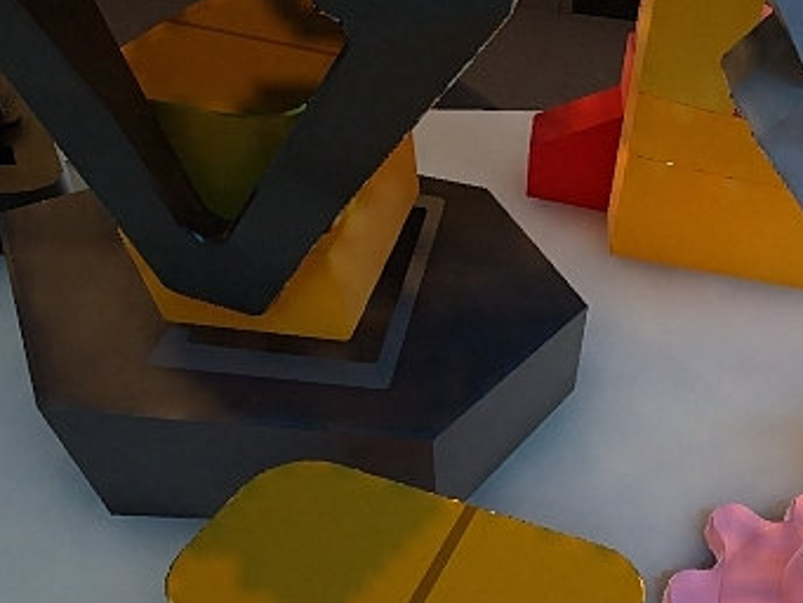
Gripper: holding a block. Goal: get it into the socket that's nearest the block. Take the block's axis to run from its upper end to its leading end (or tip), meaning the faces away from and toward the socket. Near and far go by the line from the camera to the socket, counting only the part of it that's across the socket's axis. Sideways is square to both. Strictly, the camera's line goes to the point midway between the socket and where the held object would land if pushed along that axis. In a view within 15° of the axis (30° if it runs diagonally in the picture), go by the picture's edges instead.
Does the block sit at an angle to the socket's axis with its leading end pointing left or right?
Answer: right
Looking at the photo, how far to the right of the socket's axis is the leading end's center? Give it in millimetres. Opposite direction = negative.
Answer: -2.0
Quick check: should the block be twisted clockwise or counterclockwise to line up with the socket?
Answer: counterclockwise
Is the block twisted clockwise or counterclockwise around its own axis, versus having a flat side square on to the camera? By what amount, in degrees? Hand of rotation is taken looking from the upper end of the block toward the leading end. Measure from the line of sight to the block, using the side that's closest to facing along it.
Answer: clockwise, 24 degrees
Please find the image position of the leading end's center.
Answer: x=314, y=244
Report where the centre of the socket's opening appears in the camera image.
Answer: x=328, y=263
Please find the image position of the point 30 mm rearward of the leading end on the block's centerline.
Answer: x=274, y=97
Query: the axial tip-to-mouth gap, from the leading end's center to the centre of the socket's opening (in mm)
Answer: 4.1 mm
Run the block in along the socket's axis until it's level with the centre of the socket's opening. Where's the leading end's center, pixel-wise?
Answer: x=317, y=260
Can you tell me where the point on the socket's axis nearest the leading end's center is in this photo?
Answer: x=325, y=246
